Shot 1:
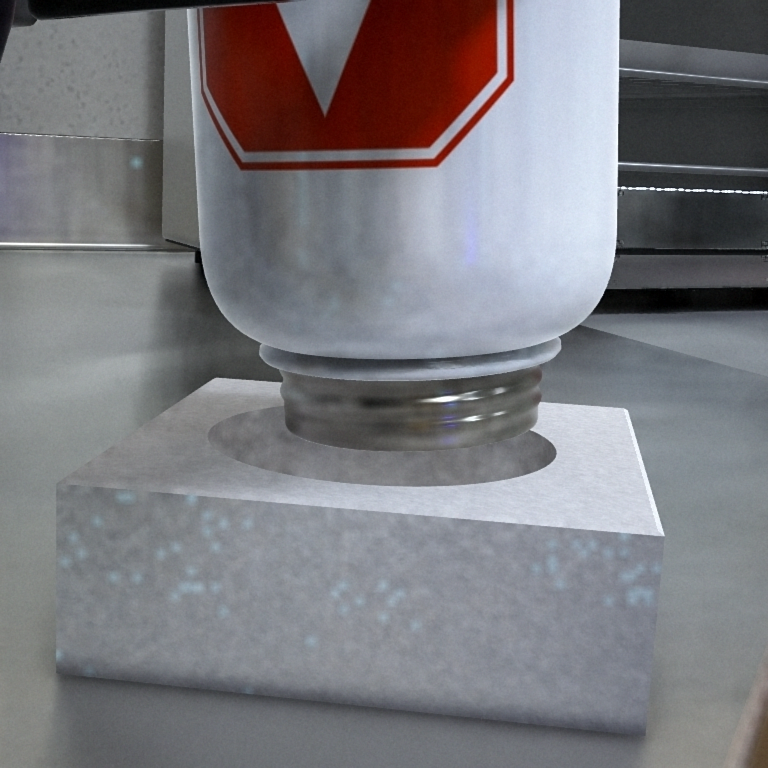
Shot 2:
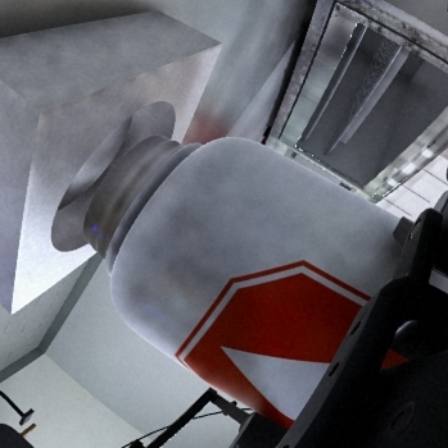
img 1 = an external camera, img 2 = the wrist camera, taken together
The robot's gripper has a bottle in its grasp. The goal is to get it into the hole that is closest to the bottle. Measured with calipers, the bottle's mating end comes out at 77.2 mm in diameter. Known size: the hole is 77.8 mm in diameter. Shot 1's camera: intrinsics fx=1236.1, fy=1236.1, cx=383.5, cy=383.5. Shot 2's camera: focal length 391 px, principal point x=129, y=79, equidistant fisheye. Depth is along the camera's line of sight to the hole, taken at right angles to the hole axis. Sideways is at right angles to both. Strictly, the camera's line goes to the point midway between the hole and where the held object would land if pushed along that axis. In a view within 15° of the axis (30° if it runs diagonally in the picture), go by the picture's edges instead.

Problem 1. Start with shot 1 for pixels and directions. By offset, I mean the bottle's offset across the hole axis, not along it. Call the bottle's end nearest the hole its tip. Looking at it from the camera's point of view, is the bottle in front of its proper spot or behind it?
behind
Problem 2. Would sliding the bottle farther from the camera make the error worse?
Yes
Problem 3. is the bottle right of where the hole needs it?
yes
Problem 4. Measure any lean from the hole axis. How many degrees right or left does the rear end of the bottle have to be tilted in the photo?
4° right.
